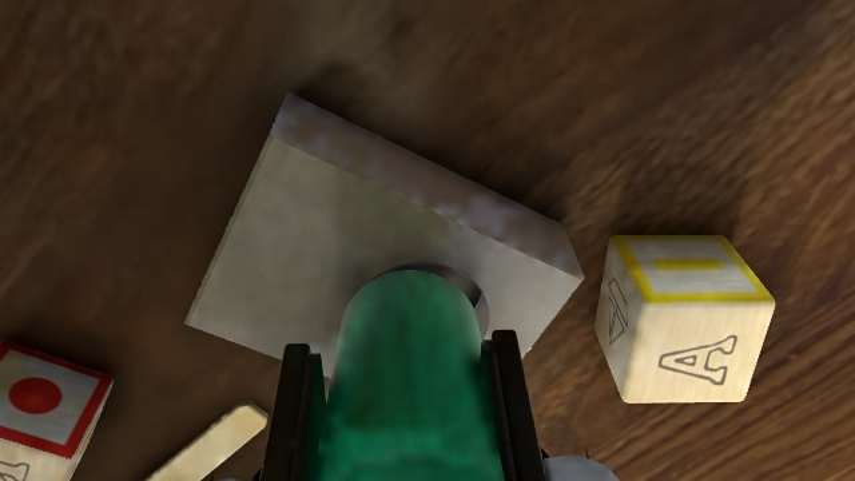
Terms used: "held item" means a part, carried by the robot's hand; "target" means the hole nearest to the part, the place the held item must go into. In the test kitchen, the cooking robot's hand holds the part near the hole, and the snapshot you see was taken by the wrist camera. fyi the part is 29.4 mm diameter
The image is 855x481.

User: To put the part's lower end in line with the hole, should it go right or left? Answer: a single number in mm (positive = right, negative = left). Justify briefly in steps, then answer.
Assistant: Leading end at (409, 331), hole at (421, 320)
Gap along the axis ≈ 5.8 mm
Pushed straight in, it lands at (409, 315)
Its miss has a component of 11.4 px left
Scale that way ≈ 4.51 px/mm
Offset = 11.4 / 4.51 = 2.5 mm
Answer: 2.5
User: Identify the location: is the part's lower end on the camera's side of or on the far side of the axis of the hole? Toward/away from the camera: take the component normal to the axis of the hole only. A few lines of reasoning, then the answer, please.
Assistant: Leading end at (409, 331), hole at (421, 320)
Gap along the axis ≈ 5.8 mm
Pushed straight in, it lands at (409, 315)
Its miss has a component of 5.8 px towards the camera
Scale that way ≈ 3.63 px/mm
Offset = 5.8 / 3.63 = 1.6 mm
Answer: camera's side
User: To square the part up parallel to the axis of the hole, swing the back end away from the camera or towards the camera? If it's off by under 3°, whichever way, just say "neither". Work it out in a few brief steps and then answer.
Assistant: If it were straight, the part would be seen about 38° from end-on
It's seen about 29° from end-on
Its back end leans 38 - 29 = 9° towards the camera, so its leading end points away from the camera
Answer: away
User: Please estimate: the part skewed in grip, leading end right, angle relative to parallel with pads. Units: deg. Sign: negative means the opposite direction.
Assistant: 0
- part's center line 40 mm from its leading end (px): (411, 451)
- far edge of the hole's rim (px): (422, 372)
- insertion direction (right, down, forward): [-0.03, -0.51, 0.86]
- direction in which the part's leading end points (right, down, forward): [-0.03, -0.36, 0.93]
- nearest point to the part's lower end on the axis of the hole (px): (421, 336)
